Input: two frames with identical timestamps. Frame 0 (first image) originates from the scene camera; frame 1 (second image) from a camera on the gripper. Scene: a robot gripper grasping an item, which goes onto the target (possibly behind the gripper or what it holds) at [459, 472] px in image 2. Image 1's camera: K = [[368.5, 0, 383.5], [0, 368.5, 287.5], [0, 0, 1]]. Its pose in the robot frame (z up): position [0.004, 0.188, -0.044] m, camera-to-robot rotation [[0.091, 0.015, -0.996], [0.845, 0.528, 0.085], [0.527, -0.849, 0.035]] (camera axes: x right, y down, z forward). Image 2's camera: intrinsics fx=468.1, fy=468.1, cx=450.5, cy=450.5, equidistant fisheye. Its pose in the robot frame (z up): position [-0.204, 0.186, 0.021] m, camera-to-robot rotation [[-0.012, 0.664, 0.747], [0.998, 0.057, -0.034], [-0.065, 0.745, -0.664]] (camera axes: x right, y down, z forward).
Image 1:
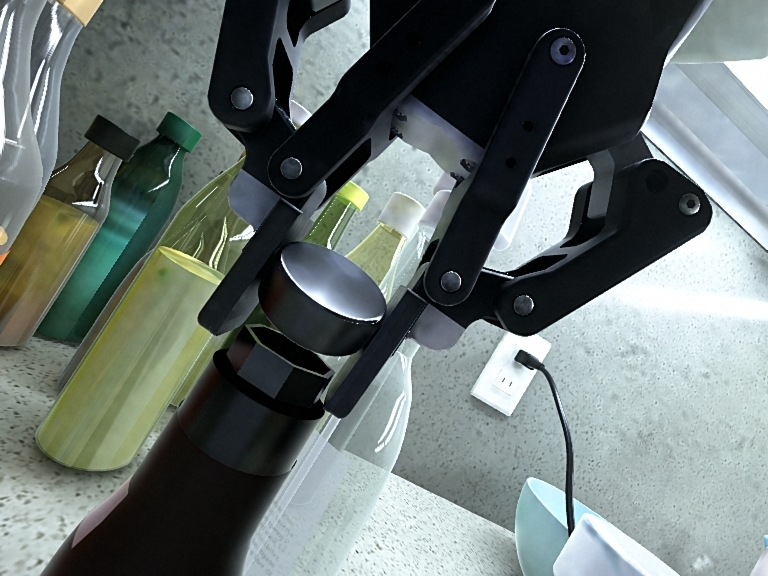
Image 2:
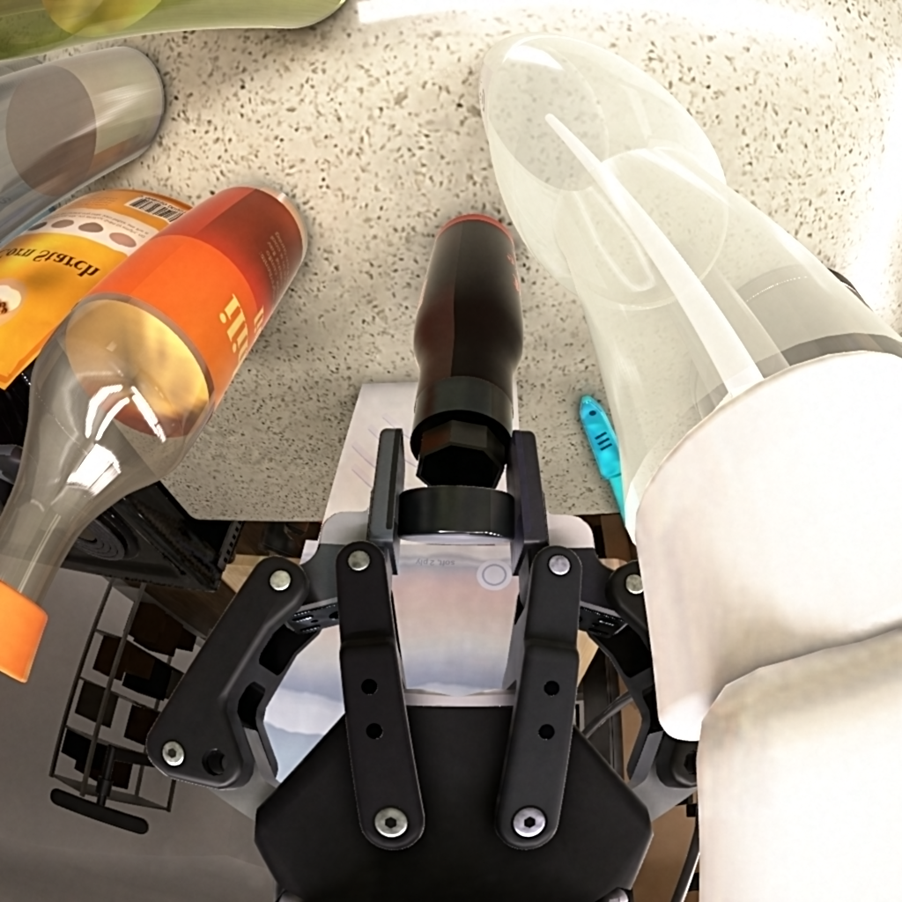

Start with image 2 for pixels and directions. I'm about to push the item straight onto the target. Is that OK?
No. Swing the item's rear end 3° left and 26° closer to the camera, pivoting on its leading end. Move the item 2.8 mm farther from the camera. Then guide it straight on.
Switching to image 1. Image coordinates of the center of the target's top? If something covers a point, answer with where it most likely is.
(292, 349)
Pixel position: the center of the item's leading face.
(314, 312)
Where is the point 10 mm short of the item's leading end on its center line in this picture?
(332, 285)
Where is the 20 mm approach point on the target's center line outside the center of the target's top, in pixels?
(332, 285)
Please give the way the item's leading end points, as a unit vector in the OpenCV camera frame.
[-0.55, 0.74, 0.40]
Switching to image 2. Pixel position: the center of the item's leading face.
(456, 496)
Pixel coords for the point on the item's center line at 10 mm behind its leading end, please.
(455, 531)
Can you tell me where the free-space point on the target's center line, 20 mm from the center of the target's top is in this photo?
(455, 528)
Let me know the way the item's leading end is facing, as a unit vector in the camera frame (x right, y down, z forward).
[0.03, -0.96, 0.27]
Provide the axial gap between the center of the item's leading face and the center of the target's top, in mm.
11.0 mm
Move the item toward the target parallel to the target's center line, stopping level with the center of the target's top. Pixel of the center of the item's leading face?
(458, 466)
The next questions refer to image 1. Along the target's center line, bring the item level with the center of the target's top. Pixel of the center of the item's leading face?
(292, 347)
